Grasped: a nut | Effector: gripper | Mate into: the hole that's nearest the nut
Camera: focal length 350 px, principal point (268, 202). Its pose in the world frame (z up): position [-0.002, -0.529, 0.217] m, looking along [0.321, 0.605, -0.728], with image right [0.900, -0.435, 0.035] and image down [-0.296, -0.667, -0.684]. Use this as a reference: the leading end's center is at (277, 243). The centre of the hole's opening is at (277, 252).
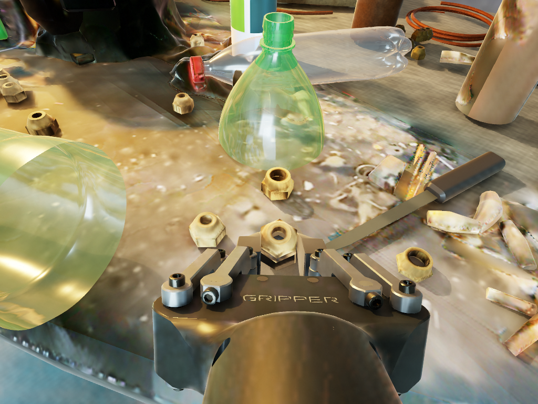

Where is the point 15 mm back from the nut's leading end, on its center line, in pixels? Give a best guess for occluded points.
(278, 235)
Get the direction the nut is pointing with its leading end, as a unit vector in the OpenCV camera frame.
[-0.03, 0.46, 0.89]
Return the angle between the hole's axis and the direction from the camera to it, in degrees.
35.2 degrees
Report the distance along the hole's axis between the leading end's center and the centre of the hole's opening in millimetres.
6 mm
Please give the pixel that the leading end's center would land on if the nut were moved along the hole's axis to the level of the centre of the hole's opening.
(277, 248)
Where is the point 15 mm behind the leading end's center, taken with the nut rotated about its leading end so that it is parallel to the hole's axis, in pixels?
(278, 229)
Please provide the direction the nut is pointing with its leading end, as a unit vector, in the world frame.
[0.12, 0.24, -0.96]
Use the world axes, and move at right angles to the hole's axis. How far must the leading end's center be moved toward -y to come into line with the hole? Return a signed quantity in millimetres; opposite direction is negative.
3
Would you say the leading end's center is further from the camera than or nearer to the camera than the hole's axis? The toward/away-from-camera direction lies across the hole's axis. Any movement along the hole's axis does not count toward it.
further
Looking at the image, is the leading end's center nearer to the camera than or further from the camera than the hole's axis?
further
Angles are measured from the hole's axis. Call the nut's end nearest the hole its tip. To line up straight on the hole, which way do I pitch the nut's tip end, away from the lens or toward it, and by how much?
Toward the lens, 15.7°
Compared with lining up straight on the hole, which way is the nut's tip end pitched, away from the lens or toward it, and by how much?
Away from the lens, 15.7°
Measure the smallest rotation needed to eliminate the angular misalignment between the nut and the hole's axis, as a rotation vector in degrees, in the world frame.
[-14, 7, 0]
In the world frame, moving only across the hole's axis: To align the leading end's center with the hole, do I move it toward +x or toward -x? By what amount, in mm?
-x, 1 mm
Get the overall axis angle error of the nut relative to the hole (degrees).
15.7 degrees
